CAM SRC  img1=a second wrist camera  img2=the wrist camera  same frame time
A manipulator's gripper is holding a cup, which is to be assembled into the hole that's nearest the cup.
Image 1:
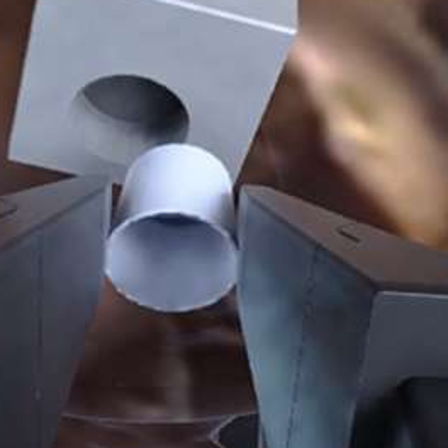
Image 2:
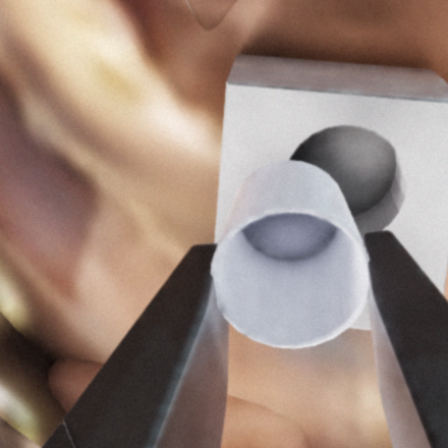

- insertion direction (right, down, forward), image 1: [0.06, -0.70, 0.71]
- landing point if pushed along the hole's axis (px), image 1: (184, 132)
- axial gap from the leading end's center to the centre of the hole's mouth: 13.3 mm
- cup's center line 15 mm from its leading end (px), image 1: (173, 244)
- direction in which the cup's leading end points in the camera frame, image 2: [0.02, -0.28, 0.96]
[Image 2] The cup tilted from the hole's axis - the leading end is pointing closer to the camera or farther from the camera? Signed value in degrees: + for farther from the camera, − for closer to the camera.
-7
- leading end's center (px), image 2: (289, 210)
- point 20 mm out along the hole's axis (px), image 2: (356, 229)
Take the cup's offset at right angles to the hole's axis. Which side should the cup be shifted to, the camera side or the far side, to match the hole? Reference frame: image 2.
The far side, 1.7 mm.
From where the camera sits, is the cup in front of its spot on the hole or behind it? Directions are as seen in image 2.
in front
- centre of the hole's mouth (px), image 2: (345, 184)
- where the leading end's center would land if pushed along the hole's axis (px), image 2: (288, 183)
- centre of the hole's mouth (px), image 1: (129, 121)
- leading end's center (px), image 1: (178, 185)
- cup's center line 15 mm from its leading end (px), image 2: (290, 262)
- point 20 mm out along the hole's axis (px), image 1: (116, 202)
